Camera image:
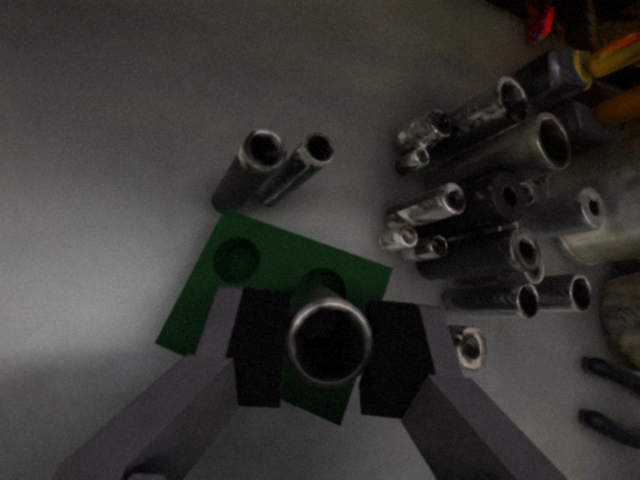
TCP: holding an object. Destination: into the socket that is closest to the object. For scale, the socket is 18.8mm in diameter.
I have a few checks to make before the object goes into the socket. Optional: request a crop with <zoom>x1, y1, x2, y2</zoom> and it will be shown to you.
<zoom>200, 200, 420, 420</zoom>
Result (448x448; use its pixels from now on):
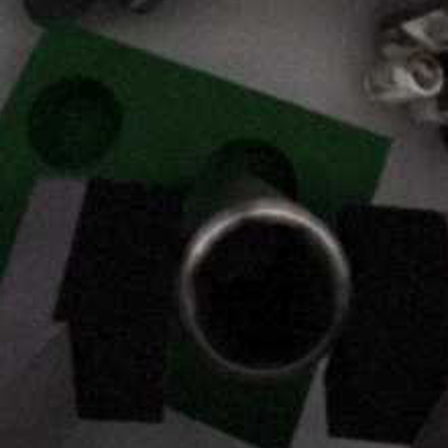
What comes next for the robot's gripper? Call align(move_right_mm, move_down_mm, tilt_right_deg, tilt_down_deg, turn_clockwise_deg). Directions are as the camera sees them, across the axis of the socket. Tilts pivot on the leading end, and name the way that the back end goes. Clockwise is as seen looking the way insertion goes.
align(3.0, -5.6, -7, -15, 0)
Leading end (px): (230, 215)
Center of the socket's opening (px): (247, 187)
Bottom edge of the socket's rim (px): (247, 239)
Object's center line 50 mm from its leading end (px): (253, 268)
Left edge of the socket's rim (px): (196, 188)
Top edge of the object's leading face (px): (231, 168)
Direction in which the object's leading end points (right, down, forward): [-0.07, 0.08, 0.99]
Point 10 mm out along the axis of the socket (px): (244, 176)
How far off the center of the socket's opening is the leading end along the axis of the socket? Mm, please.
Unclear when looking along the axis: probably 0 to 9 mm. A side view would help.
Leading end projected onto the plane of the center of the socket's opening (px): (231, 218)
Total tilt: 16.6°
